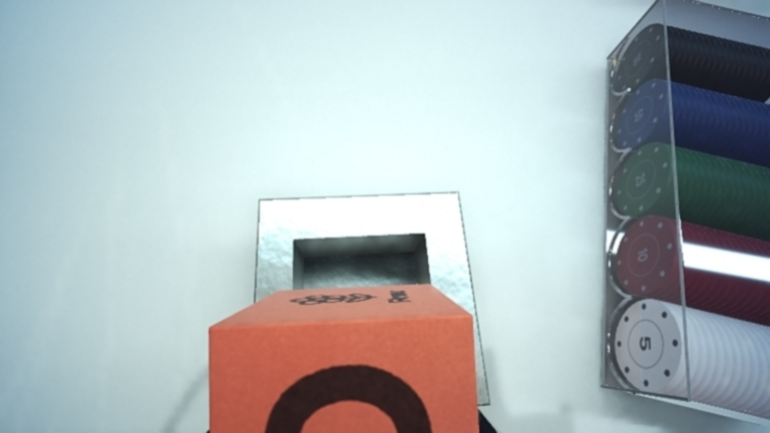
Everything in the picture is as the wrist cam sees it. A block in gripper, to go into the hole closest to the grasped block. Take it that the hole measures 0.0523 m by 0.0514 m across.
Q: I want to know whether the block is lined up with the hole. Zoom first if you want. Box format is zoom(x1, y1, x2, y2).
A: zoom(170, 73, 530, 433)
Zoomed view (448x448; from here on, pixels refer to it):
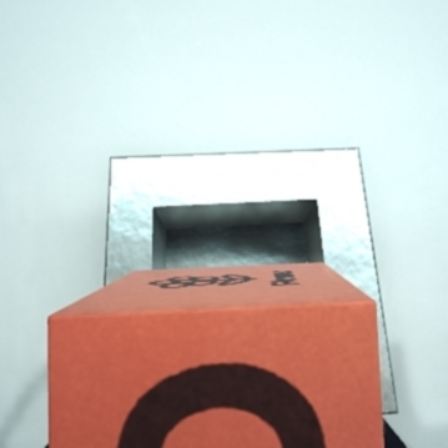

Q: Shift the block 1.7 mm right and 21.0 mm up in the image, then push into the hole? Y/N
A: No. Tilt the block's back end 16 degrees up in the image, pivoting on its lower end. Then make that move, and guide it straight in.

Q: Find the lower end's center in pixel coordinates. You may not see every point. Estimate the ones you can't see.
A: [232, 361]

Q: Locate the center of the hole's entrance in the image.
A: [240, 284]

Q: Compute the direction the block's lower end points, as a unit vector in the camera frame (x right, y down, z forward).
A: [-0.03, 0.07, 1.00]

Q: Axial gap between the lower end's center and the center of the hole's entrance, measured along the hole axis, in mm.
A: Can't tell exactly when looking along the axis: about 0 to 14 mm. A look from the side would help.

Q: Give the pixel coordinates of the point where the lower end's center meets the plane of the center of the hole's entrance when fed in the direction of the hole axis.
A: [232, 360]

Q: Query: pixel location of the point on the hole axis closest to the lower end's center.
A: [241, 279]
